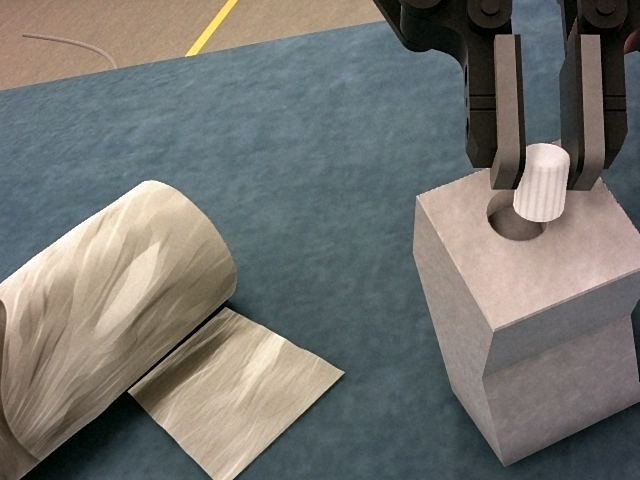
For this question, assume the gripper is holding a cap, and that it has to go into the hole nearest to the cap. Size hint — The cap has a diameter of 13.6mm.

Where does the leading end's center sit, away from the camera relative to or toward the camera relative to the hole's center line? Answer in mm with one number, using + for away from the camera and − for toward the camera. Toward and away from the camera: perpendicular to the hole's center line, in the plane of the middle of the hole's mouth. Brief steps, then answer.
Leading end at (537, 211), hole at (518, 214)
Gap along the axis ≈ 13.0 mm
Pushed straight in, it lands at (531, 234)
Its miss has a component of 16.5 px toward the camera
Scale that way ≈ 2.9 px/mm
Offset = 16.5 / 2.9 = 5.7 mm
So: -5.7
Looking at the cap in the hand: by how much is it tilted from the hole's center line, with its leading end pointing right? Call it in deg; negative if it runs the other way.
7
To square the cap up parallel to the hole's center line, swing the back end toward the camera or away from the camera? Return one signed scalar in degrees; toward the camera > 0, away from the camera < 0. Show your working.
If it were straight, the cap would be seen about 33° from end-on
It's seen about 59° from end-on
Its back end leans 59 - 33 = 26° away from the camera, so its leading end points toward the camera
So: 26
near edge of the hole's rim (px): (510, 240)
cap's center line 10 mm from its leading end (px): (541, 180)
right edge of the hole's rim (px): (549, 221)
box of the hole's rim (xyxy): [486, 188, 549, 241]
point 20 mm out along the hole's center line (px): (527, 176)
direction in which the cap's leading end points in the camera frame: [0.03, 0.83, 0.55]
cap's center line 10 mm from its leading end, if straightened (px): (543, 191)
